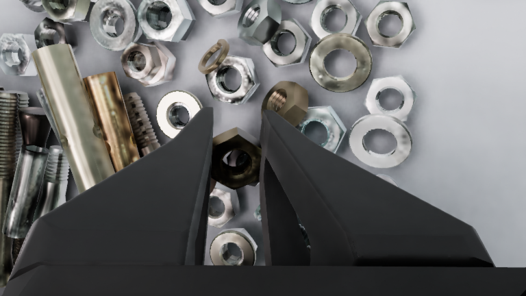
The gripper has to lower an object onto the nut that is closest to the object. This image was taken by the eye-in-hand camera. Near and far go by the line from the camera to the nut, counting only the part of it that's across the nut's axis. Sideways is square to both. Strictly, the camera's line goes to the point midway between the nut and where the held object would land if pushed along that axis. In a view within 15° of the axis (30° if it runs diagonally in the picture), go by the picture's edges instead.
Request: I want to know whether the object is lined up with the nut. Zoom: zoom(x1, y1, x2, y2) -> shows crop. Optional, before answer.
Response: zoom(180, 80, 320, 220)
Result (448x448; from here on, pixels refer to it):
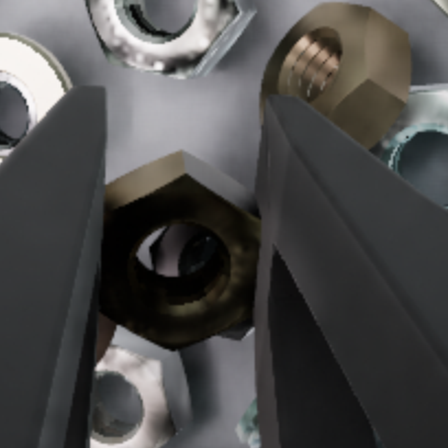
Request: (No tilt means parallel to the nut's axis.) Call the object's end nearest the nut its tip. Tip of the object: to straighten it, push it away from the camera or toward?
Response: Toward
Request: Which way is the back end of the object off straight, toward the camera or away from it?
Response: Toward the camera, by 13.7°.
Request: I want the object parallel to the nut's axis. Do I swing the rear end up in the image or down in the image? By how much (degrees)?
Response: up, 23.5°
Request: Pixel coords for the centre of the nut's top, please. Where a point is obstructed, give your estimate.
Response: (216, 270)
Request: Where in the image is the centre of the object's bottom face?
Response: (174, 234)
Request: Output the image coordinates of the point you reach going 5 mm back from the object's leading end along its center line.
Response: (178, 257)
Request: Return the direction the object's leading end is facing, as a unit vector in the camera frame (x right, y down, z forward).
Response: [-0.11, -0.39, 0.91]
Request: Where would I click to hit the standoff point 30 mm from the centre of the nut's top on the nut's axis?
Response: (88, 346)
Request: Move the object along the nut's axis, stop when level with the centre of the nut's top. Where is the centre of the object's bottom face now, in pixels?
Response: (196, 223)
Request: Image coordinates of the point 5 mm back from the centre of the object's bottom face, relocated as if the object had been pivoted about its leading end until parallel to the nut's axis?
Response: (154, 244)
